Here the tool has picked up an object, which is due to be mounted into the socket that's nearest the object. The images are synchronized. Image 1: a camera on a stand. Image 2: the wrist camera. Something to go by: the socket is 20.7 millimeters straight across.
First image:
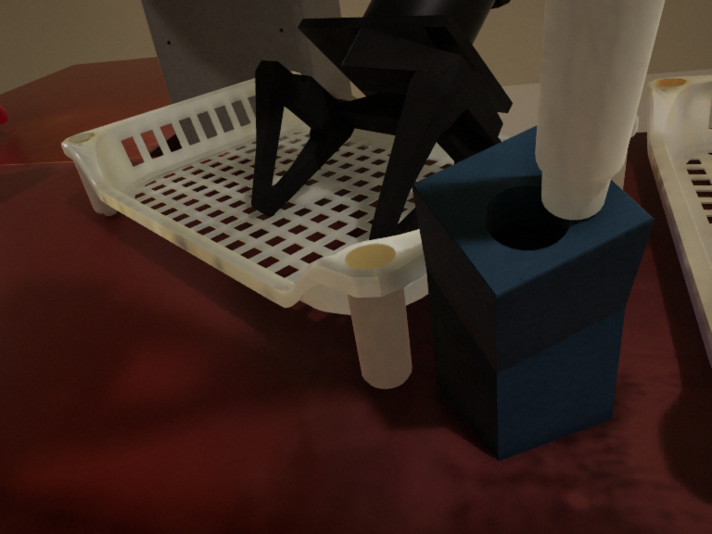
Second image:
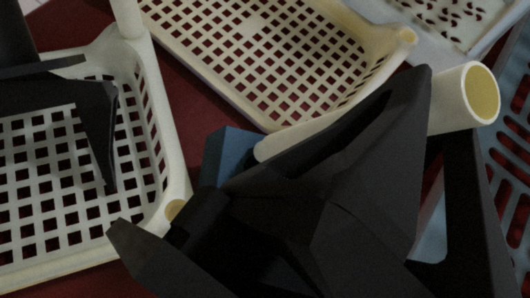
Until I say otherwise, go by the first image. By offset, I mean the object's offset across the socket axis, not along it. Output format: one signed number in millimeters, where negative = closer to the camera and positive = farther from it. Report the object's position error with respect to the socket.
6.3
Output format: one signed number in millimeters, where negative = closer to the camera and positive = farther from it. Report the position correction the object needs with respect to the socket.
-6.3
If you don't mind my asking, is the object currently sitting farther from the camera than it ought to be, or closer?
farther
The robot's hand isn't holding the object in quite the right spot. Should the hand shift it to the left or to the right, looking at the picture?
It should shift it to the left.
